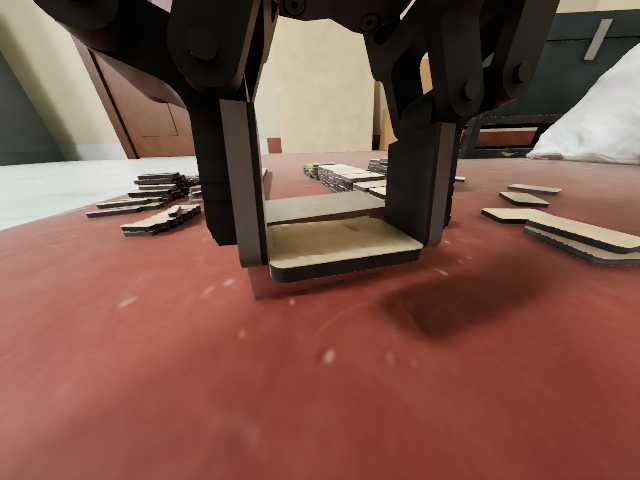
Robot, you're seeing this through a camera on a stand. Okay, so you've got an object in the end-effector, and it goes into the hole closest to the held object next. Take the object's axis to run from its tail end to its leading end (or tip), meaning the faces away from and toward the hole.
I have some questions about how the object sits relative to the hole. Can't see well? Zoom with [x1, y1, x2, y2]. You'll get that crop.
[220, 120, 420, 320]
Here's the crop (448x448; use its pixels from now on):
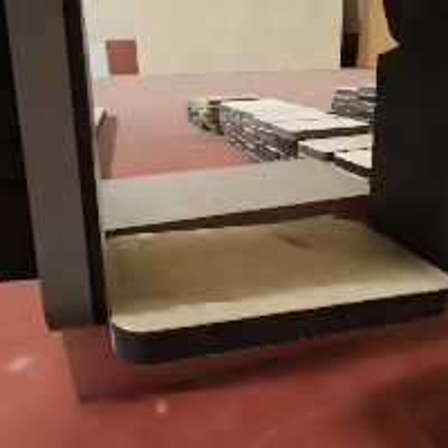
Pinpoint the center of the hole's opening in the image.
(224, 246)
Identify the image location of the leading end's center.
(236, 238)
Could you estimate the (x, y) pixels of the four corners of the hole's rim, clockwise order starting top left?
(93, 249), (334, 213), (331, 243), (100, 283)
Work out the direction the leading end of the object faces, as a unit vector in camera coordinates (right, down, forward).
[-0.31, -0.43, 0.85]
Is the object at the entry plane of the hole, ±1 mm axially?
No
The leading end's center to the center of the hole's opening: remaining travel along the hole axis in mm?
7.5 mm
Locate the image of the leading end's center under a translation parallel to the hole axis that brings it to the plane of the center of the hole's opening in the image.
(223, 224)
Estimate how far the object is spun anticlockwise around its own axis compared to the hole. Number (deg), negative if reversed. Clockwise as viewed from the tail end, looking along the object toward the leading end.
-4
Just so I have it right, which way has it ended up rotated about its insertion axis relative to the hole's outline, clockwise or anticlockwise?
Clockwise
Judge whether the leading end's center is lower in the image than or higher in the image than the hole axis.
Higher
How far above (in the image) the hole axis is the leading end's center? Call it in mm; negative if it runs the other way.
4.7
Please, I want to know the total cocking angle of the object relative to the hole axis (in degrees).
0
